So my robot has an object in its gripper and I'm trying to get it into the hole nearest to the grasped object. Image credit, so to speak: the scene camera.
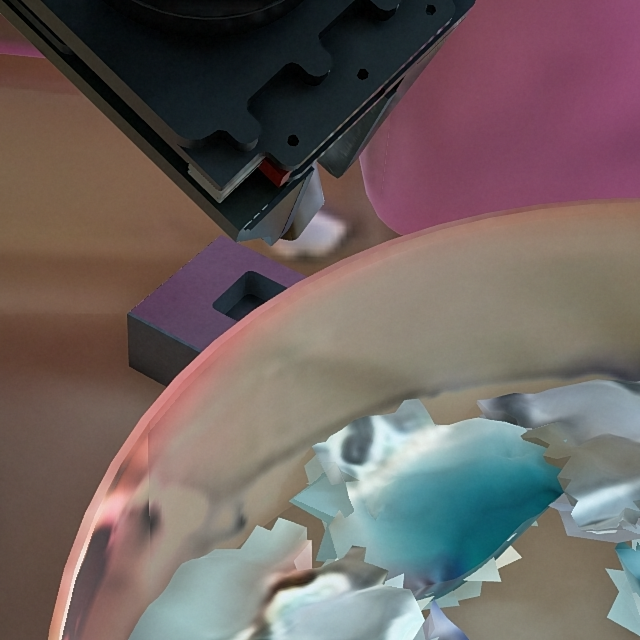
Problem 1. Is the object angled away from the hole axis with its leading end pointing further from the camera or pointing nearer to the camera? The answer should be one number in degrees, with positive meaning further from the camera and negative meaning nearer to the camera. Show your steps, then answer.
Leading end at [277, 213]
10 mm back along its center line: [270, 182]
If it were straight, that would be at [279, 183]
The difference has a component of 1.7 px further from the camera
At about 2.33 px/mm, that's 1.7 / 2.33 = 0.7 mm
Its upper end leans asin(0.7 / 10) = 4° that way, so its leading end points nearer to the camera
Answer: -4
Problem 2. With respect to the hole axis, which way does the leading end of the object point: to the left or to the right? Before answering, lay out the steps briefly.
Leading end at [277, 213]
10 mm back along its center line: [270, 182]
If it were straight, that would be at [279, 183]
The difference has a component of 8.6 px to the left
At about 3.8 px/mm, that's 8.6 / 3.8 = 2.3 mm
Its upper end leans asin(2.3 / 10) = 13° that way, so its leading end points to the right
Answer: right
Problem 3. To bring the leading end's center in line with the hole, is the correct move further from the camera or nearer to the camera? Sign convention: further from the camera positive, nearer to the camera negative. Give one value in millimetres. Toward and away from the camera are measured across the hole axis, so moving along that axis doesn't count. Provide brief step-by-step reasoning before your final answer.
Leading end at [277, 213], hole at [262, 304]
Gap along the axis ≈ 33.4 mm
Pushed straight in, it lands at [272, 305]
Its miss has a component of 1.2 px nearer to the camera
Scale that way ≈ 2.38 px/mm
Offset = 1.2 / 2.38 = 0.5 mm
Answer: 0.5
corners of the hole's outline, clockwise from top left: [207, 306], [249, 268], [315, 301], [274, 340]
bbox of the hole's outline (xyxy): [207, 268, 315, 340]
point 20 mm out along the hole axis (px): [264, 250]
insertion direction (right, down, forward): [-0.06, 0.73, 0.68]
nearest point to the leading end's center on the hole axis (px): [266, 211]
